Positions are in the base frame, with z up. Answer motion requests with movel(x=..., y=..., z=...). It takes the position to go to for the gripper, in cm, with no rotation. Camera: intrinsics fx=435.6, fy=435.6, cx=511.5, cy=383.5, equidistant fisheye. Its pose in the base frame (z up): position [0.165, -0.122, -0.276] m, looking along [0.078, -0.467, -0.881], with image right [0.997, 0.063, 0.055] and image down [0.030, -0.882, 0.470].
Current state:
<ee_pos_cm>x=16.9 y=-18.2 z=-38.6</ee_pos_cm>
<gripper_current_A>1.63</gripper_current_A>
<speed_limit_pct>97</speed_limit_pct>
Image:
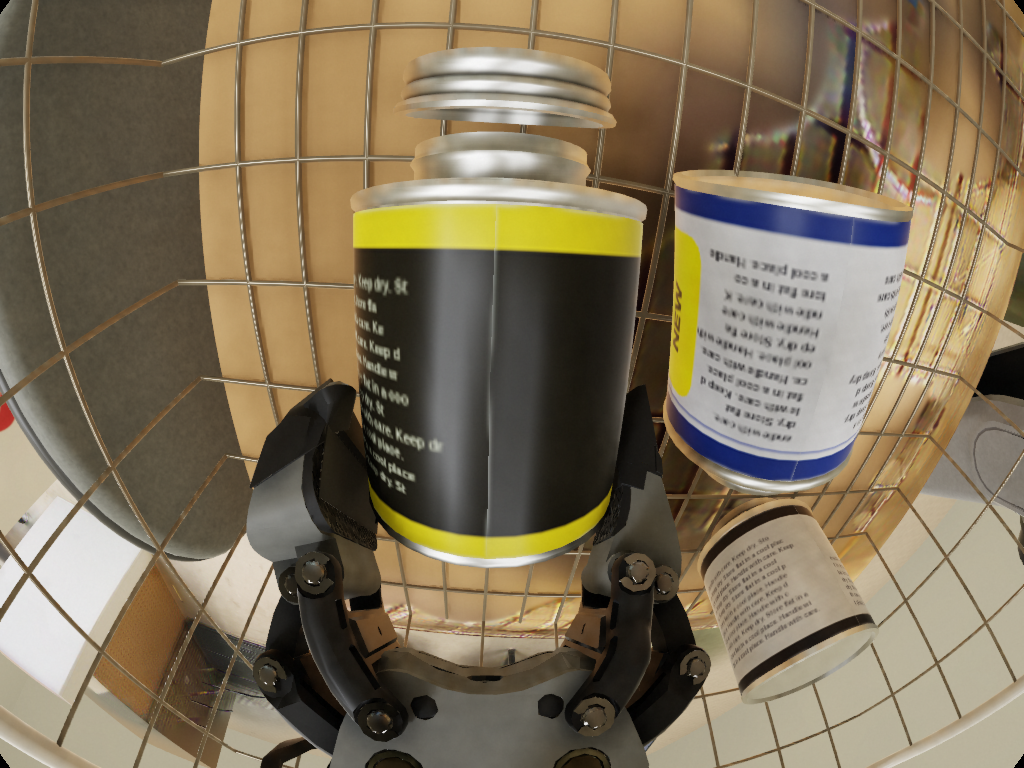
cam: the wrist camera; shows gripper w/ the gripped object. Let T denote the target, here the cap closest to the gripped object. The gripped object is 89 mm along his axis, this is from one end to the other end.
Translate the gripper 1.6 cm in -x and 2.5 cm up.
movel(x=15.3, y=-18.2, z=-36.1)
